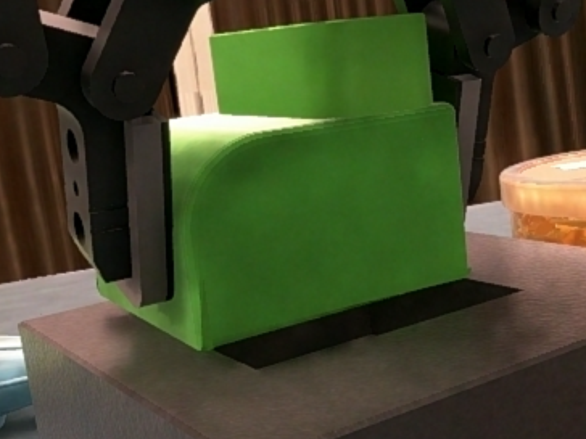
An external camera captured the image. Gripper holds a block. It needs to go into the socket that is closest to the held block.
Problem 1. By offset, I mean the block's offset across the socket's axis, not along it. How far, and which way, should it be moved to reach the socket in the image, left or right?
9.5 mm right

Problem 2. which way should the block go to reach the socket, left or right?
right

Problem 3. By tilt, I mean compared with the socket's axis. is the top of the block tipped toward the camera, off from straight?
yes
